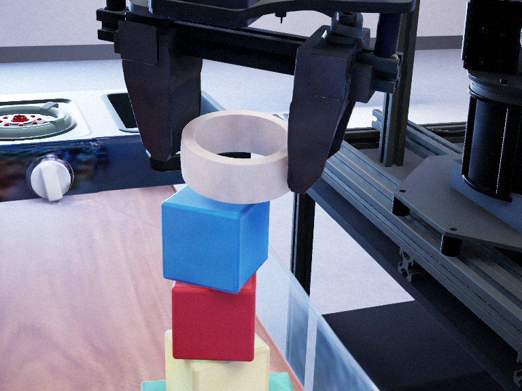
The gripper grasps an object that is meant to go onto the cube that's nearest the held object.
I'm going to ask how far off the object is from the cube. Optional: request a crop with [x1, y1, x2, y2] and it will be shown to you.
[110, 20, 400, 310]
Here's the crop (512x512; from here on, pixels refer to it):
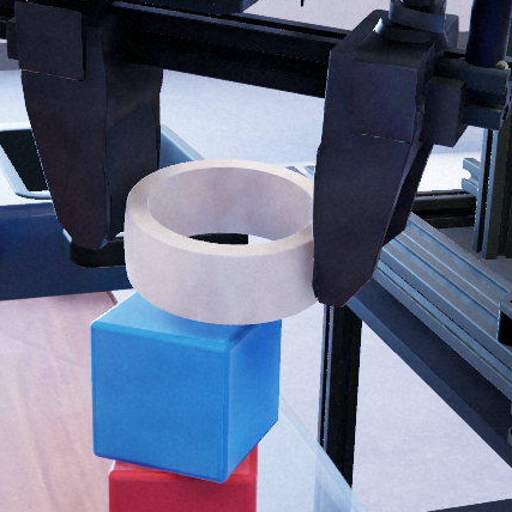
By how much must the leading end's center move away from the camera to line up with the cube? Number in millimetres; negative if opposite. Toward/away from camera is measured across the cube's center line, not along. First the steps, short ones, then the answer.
Leading end at (228, 271), cube at (189, 307)
Gap along the axis ≈ 6.7 mm
Pushed straight on, it lands at (228, 303)
Its miss has a component of 4.3 px farther from the camera
Scale that way ≈ 1.79 px/mm
Offset = 4.3 / 1.79 = 2.4 mm
Answer: -2.4
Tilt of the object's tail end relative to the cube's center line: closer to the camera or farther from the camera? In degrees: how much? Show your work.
If it were straight, the object would be seen about 71° from end-on
It's seen about 61° from end-on
Its tail end leans 71 - 61 = 10° closer to the camera, so its leading end points farther from the camera
Answer: Closer, 10°
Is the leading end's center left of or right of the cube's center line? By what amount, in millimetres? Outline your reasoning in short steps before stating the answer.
Leading end at (228, 271), cube at (189, 307)
Gap along the axis ≈ 6.7 mm
Pushed straight on, it lands at (228, 303)
Its miss has a component of 38.7 px right
Scale that way ≈ 5.07 px/mm
Offset = 38.7 / 5.07 = 7.6 mm
Answer: Right, 7.6 mm
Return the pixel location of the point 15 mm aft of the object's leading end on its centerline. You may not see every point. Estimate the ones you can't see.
(231, 202)
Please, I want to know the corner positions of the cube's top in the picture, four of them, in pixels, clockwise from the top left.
(86, 321), (156, 273), (285, 293), (227, 346)
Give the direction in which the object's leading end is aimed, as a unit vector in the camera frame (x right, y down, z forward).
[-0.05, 0.86, 0.51]
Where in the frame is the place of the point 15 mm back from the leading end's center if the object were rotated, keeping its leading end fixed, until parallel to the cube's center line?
(230, 198)
